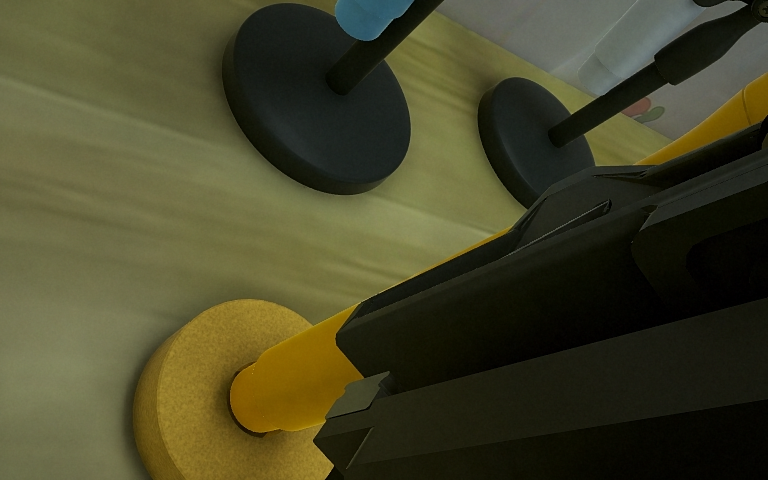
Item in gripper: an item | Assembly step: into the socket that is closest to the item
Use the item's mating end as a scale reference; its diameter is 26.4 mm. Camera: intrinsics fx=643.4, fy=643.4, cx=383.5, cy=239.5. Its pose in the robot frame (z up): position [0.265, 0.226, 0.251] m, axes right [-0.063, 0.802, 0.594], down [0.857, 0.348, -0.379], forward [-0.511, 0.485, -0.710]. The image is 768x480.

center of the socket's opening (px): [262, 398]
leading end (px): [257, 399]
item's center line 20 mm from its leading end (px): [289, 386]
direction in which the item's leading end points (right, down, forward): [-0.69, 0.38, 0.62]
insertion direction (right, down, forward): [-0.59, 0.38, 0.71]
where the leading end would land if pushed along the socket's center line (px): [251, 401]
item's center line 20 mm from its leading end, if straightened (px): [283, 387]
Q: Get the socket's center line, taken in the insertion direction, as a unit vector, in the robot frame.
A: [0.00, 0.00, -1.00]
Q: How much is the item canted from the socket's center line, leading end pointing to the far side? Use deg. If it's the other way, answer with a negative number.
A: -7
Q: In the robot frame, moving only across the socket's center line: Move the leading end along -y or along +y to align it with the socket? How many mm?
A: 4.0 mm +y
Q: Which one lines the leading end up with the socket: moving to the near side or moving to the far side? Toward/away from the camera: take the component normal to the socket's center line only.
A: far side
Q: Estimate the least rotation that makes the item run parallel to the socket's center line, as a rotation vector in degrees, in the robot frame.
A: [7, 3, 0]
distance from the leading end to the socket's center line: 4.6 mm
